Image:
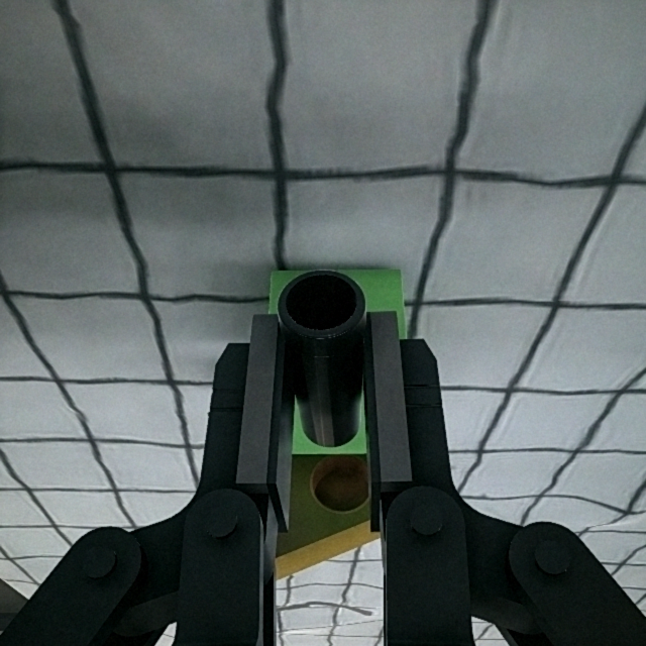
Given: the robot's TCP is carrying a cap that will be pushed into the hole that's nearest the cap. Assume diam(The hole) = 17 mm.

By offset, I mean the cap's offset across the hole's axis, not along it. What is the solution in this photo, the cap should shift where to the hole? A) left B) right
B

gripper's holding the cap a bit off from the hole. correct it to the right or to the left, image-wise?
to the right

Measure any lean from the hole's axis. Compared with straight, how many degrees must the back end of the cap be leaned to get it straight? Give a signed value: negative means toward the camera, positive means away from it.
-2°

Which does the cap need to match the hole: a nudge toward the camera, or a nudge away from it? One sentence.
It needs a nudge away from the camera.

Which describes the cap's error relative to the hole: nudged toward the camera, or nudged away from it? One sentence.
It's nudged toward the camera.

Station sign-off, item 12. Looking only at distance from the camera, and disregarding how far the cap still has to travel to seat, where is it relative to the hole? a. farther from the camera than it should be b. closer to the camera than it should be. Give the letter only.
b
